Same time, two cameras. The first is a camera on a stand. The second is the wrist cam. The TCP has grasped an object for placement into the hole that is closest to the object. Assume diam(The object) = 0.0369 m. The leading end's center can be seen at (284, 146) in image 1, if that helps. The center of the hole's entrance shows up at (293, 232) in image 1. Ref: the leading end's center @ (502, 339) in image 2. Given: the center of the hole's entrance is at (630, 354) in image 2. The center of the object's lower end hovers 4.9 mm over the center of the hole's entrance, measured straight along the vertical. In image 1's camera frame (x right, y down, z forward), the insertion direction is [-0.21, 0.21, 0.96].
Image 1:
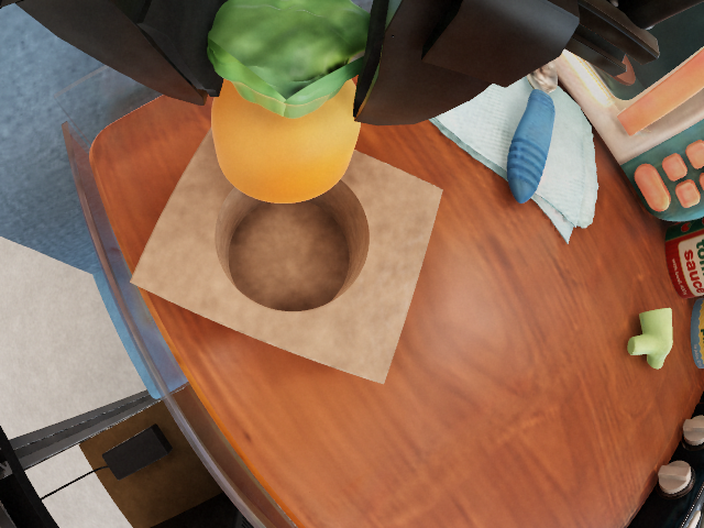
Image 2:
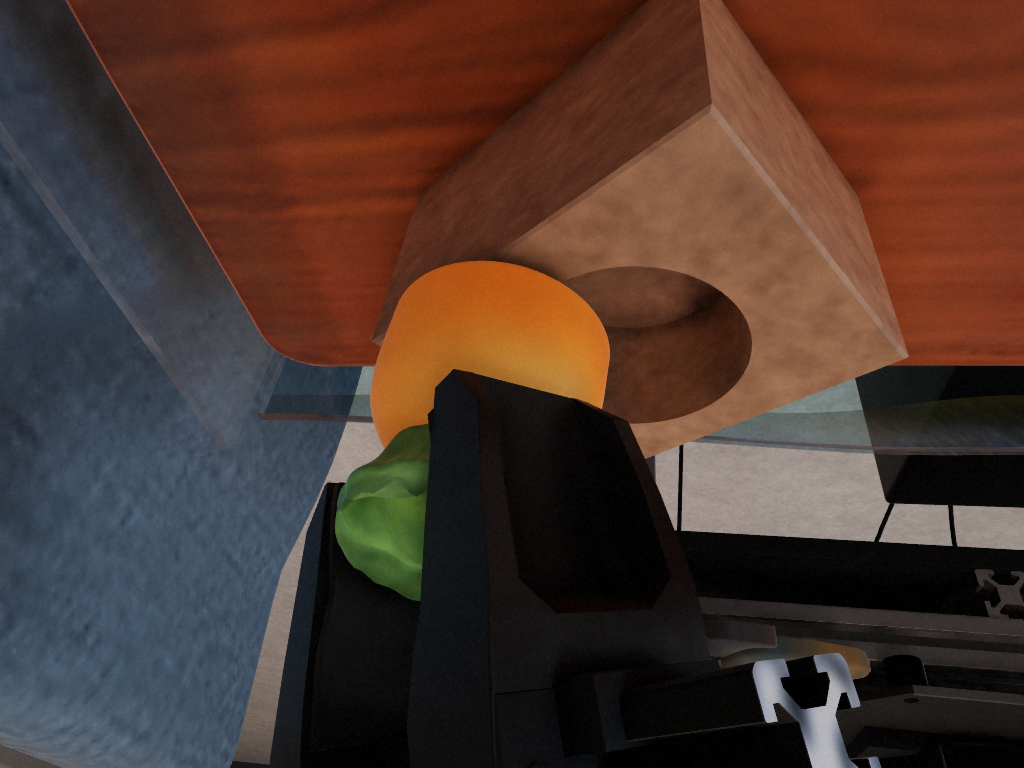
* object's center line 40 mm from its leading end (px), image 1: (294, 26)
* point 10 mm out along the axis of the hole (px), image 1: (295, 219)
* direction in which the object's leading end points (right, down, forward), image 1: [-0.20, 0.27, 0.94]
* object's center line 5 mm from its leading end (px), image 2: (496, 361)
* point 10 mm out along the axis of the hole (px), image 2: (629, 398)
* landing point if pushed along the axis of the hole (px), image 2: (505, 319)
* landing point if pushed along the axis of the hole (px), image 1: (283, 154)
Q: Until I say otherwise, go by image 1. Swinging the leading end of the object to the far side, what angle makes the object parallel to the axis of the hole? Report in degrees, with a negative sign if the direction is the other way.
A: 4
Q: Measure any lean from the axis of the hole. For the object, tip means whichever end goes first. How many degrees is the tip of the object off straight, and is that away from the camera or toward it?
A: 4°, toward the camera
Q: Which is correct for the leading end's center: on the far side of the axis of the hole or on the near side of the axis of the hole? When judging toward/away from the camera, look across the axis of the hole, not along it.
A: far side
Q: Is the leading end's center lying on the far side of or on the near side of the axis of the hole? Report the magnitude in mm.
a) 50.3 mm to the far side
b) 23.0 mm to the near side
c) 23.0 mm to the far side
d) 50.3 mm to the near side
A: c
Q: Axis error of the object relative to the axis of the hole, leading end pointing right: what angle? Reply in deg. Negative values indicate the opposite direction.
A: 1
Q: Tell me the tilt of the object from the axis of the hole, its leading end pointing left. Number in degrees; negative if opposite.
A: -1
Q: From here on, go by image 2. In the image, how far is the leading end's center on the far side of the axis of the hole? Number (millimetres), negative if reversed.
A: -6.6
